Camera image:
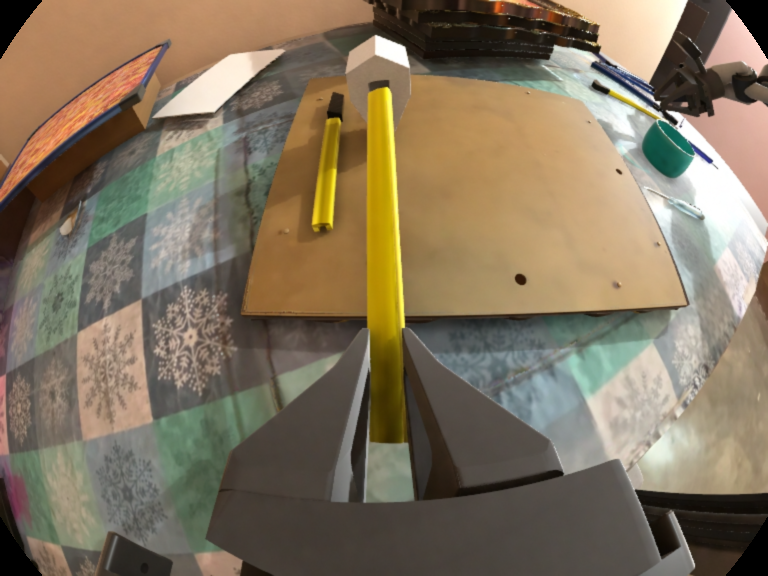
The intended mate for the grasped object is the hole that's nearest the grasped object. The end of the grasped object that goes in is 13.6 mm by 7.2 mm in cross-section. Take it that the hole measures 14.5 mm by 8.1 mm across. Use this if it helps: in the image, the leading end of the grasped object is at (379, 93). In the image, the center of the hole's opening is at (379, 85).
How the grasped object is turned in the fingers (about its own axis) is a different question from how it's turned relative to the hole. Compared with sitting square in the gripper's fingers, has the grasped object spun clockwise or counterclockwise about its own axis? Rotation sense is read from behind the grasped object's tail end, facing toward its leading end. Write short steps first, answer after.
Across its leading end, its midline runs from (369, 96) to (389, 89)
Square in the fingers, that would run from (368, 93) to (390, 92)
So it's rolled about 22° counterclockwise
Answer: Counterclockwise
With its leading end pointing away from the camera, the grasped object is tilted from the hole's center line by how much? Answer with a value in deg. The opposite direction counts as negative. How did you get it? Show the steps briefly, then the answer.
If it were straight, the grasped object would be seen about 28° from end-on
It's seen about 37° from end-on
Its tail end leans 37 - 28 = 9° away from the camera, so its leading end points towards the camera
Answer: -9
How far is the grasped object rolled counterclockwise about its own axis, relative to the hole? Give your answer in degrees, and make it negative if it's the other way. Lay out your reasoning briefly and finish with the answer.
Across its leading end, its midline runs from (369, 96) to (389, 89)
Matched to the hole, that would run from (368, 94) to (390, 92)
So it's rolled about 17° counterclockwise
Answer: +17
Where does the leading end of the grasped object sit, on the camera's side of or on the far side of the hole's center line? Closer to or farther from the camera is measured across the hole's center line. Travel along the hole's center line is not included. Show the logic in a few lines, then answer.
Leading end at (379, 93), hole at (379, 85)
Gap along the axis ≈ 26.8 mm
Pushed straight in, it lands at (378, 75)
Its miss has a component of 10.5 px towards the camera
Scale that way ≈ 1.26 px/mm
Offset = 10.5 / 1.26 = 8.3 mm
Answer: Camera's side
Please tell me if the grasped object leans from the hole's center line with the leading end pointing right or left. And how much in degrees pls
0 deg
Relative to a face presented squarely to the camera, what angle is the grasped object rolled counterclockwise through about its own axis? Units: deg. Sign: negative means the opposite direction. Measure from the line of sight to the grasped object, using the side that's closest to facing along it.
+21
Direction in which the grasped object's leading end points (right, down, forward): [-0.02, -0.96, 0.28]
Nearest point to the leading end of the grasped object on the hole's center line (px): (379, 104)
